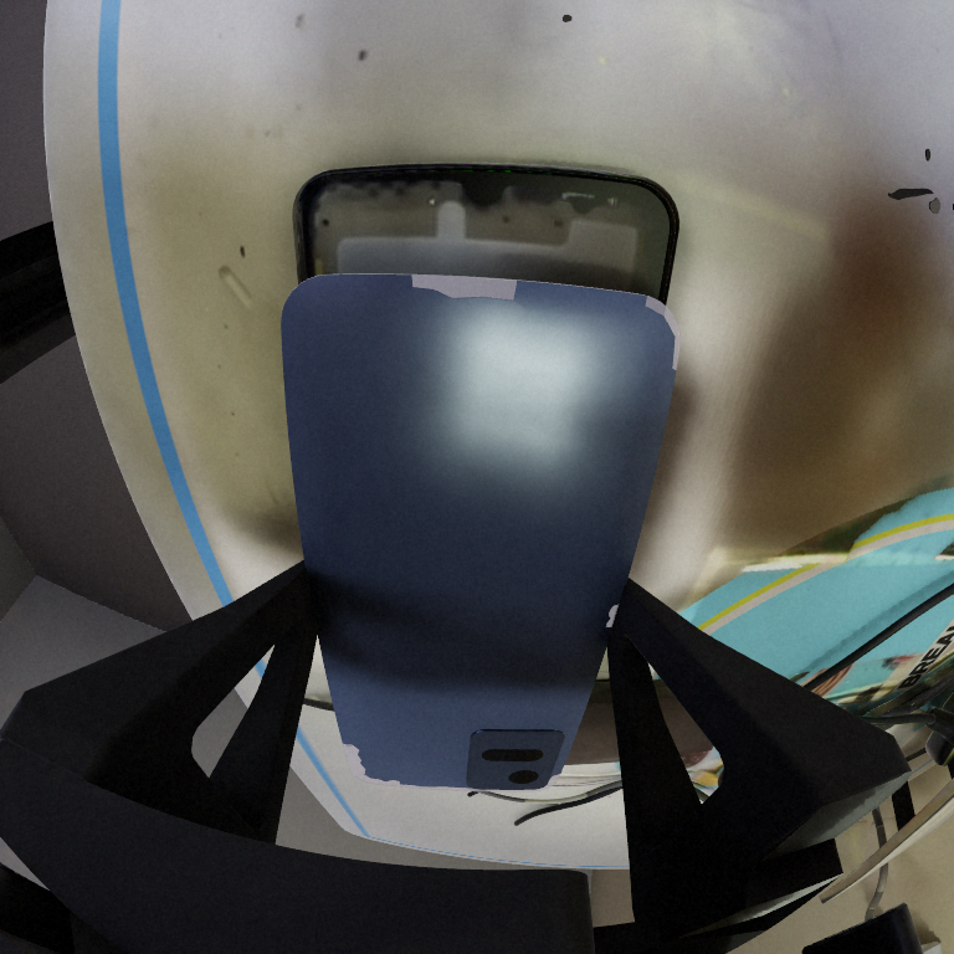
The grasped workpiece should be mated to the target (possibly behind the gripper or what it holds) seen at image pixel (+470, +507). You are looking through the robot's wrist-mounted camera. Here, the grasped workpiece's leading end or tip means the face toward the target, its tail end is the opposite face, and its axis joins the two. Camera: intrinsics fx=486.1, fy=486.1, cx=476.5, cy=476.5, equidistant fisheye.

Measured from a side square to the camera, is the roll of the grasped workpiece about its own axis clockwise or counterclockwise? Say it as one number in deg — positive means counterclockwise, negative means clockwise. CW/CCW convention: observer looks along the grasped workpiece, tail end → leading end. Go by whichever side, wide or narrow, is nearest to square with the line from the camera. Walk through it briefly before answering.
Across its leading end, its midline runs from [315, 618] to [609, 633]
Square to the camera, that would run from [316, 620] to [609, 632]
So it's rolled about 1° clockwise
Answer: -1
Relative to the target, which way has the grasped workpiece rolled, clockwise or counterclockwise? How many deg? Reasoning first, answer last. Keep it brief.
Across its leading end, its midline runs from [315, 618] to [609, 633]
Matched to the target, that would run from [316, 622] to [610, 630]
So it's rolled about 2° clockwise
Answer: 2° clockwise
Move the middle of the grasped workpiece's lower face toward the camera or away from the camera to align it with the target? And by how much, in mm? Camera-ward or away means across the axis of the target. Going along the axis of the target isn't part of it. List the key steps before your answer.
Leading end at [462, 631], target at [470, 507]
Gap along the axis ≈ 29.9 mm
Pushed straight on, it lands at [480, 544]
Its miss has a component of 34.0 px away from the camera
Scale that way ≈ 2.68 px/mm
Offset = 34.0 / 2.68 = 12.7 mm
Answer: 12.7 mm toward
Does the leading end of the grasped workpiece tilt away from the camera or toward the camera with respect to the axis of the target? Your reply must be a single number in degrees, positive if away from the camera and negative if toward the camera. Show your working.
Leading end at [462, 631]
10 mm back along its center line: [461, 661]
If it were straight, that would be at [455, 666]
The difference has a component of 4.5 px toward the camera
At about 2.21 px/mm, that's 4.5 / 2.21 = 2.0 mm
Its tail end leans asin(2.0 / 10) = 12° that way, so its leading end points away from the camera
Answer: 12
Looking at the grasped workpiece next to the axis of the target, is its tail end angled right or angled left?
Right
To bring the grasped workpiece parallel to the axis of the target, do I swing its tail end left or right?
Left
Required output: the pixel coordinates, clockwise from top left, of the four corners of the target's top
[285, 173], [686, 182], [571, 681], [370, 654]
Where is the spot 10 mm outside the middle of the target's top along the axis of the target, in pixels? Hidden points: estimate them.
[464, 533]
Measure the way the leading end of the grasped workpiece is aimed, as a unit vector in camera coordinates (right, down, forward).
[0.00, -0.44, 0.90]
